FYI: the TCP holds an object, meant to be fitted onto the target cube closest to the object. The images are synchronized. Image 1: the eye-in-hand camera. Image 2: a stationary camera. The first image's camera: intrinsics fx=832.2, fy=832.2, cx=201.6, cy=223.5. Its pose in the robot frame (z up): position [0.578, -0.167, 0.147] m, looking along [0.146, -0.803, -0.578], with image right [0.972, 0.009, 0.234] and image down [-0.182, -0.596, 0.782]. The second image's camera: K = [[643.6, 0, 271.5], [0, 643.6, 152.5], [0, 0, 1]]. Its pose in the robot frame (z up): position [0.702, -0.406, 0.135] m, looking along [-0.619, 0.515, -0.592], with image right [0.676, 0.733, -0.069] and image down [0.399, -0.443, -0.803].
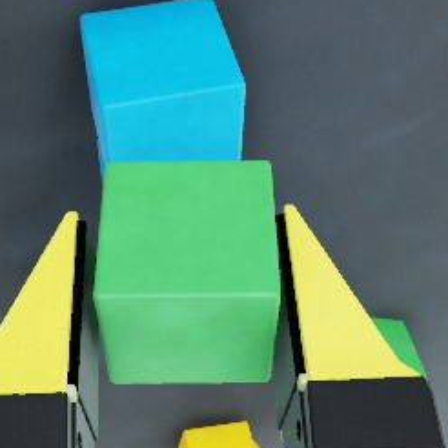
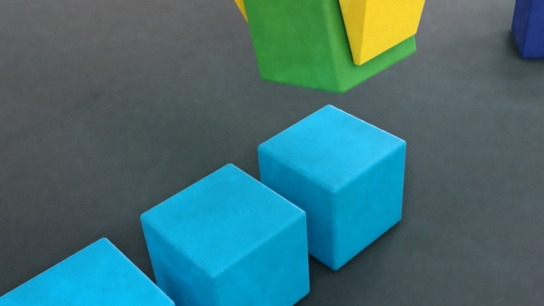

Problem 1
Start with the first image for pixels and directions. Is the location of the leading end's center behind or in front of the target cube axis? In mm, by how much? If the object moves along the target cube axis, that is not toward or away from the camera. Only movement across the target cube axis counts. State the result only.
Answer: 5.3 mm in front
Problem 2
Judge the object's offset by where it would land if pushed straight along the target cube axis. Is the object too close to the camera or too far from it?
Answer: Too close
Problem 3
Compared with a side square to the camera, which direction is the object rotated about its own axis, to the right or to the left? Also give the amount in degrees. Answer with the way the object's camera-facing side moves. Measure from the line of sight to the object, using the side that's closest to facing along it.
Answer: 1° left
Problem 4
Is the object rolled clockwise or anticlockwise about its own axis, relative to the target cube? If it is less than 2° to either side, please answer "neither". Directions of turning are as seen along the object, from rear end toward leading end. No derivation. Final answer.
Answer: neither
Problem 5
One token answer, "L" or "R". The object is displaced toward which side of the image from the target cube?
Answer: L
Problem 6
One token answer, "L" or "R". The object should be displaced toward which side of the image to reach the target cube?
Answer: R
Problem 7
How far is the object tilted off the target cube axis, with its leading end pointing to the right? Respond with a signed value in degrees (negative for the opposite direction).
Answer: +13
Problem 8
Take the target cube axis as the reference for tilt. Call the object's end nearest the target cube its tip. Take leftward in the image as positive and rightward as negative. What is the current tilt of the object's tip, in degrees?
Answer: -13°
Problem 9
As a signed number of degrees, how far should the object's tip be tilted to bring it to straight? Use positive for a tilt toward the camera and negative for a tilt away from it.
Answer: +4°
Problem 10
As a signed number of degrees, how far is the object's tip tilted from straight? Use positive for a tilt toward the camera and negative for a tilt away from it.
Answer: -4°
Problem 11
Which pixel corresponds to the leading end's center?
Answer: (189, 210)
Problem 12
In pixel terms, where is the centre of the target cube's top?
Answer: (176, 146)
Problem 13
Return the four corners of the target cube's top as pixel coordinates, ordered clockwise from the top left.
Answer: (99, 108), (247, 84), (240, 179), (111, 203)
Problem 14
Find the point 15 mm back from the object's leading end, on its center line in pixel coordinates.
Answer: (189, 274)
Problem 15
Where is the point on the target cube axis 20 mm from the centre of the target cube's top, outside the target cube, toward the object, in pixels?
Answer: (197, 219)
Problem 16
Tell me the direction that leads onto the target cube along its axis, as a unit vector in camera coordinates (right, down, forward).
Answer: [-0.23, -0.78, 0.58]
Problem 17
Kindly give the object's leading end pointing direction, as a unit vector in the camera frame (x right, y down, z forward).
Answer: [-0.01, -0.79, 0.61]
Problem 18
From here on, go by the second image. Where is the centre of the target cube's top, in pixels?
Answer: (331, 142)
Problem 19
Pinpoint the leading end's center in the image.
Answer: (337, 67)
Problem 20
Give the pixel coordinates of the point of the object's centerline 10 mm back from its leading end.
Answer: (331, 31)
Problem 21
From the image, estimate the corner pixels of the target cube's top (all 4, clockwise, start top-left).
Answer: (254, 145), (328, 102), (408, 140), (333, 192)
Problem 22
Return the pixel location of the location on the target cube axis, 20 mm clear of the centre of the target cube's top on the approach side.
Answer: (329, 80)
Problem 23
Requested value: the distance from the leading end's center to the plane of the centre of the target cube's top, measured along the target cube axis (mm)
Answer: 21.1
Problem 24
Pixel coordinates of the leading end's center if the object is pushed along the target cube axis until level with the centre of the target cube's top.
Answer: (338, 132)
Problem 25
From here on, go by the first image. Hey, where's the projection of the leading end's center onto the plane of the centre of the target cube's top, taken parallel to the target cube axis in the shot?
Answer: (166, 132)
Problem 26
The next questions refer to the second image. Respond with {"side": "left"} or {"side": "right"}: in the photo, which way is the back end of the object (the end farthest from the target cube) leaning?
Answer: {"side": "left"}
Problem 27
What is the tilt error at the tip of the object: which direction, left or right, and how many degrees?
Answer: Right, 9°
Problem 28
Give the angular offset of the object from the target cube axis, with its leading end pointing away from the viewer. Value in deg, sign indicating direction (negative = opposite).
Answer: -10
